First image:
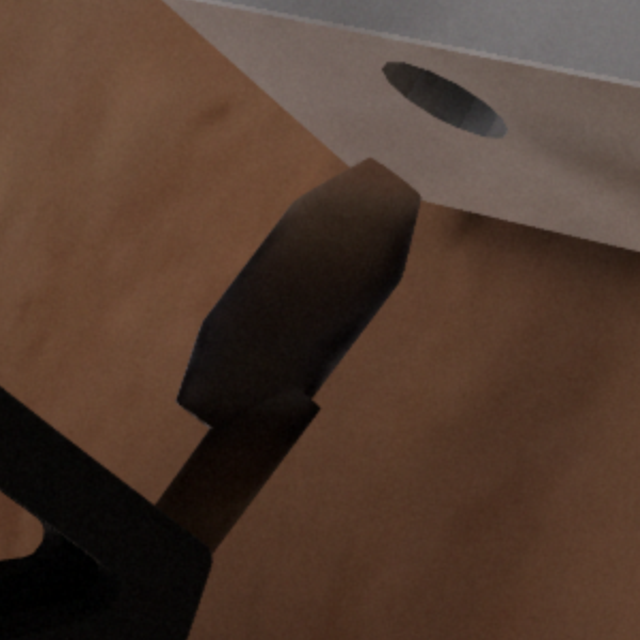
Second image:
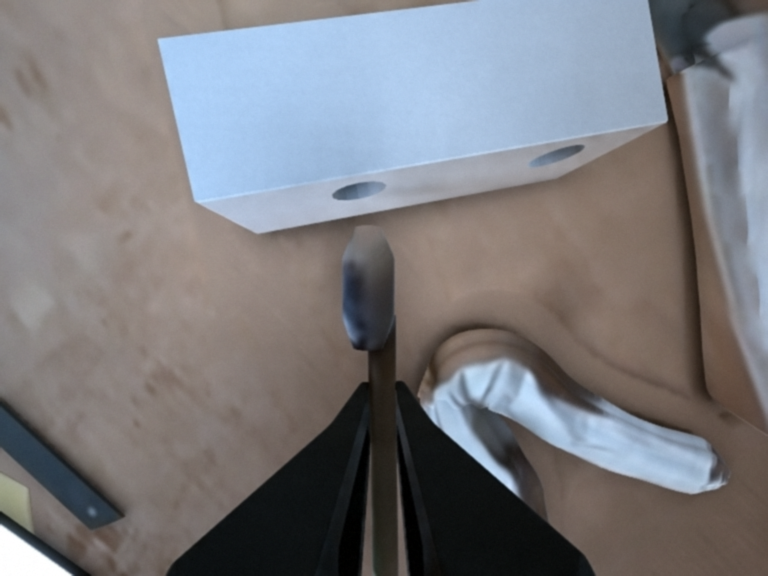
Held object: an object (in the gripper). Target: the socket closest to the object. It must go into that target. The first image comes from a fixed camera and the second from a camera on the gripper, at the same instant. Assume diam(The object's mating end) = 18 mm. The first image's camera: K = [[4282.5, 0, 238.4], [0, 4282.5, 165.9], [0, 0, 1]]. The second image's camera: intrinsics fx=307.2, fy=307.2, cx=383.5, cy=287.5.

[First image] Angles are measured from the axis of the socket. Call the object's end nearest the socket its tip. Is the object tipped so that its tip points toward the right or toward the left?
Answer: Its tip points toward the right.
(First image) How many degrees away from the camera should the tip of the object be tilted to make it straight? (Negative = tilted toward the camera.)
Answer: 8.3°
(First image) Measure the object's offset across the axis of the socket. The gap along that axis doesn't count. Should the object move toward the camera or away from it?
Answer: away
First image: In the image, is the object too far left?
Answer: Yes
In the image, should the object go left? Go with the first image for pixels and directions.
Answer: No
